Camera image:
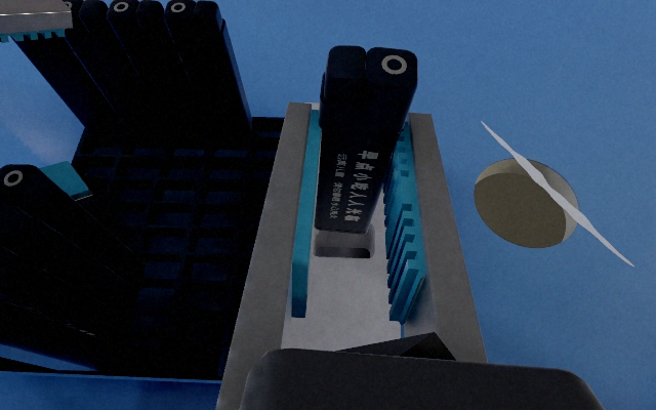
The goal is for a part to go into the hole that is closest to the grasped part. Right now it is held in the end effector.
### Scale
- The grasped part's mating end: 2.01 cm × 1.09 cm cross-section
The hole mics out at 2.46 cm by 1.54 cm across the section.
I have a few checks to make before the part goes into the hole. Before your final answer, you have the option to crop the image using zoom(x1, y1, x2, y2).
zoom(220, 80, 480, 340)
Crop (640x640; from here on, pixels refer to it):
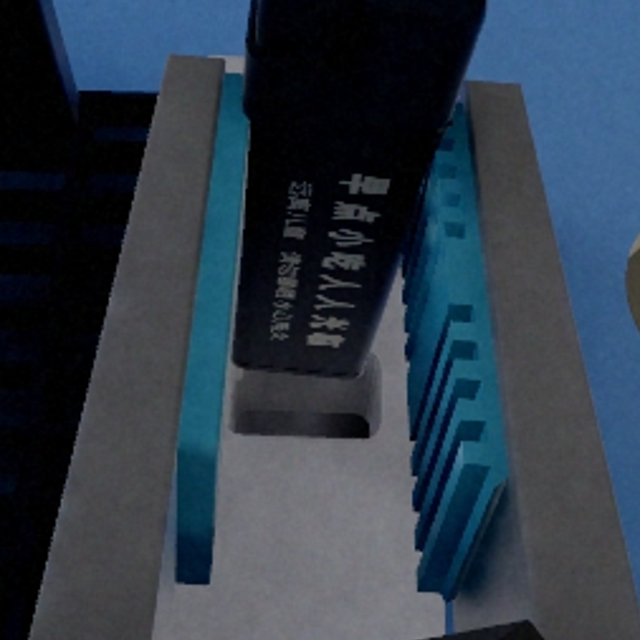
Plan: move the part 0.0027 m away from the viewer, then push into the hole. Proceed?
Not yet. That move goes the wrong way. Tilt the part's top 4° to the left, pivoting on its lower end. Turn it 2° anticlockwise, as seen from its top. Shift the part 0.0027 m toward the viewer. Then guide it straight in.
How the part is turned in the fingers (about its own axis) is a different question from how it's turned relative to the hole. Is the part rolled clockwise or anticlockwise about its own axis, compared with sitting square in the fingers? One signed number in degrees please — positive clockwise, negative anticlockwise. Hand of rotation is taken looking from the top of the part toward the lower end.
1
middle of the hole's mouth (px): (302, 391)
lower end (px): (297, 343)
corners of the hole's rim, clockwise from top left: (228, 344), (381, 350), (381, 440), (221, 434)
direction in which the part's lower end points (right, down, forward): [-0.05, 0.44, 0.89]
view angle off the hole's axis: 23°
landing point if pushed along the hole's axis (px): (297, 375)
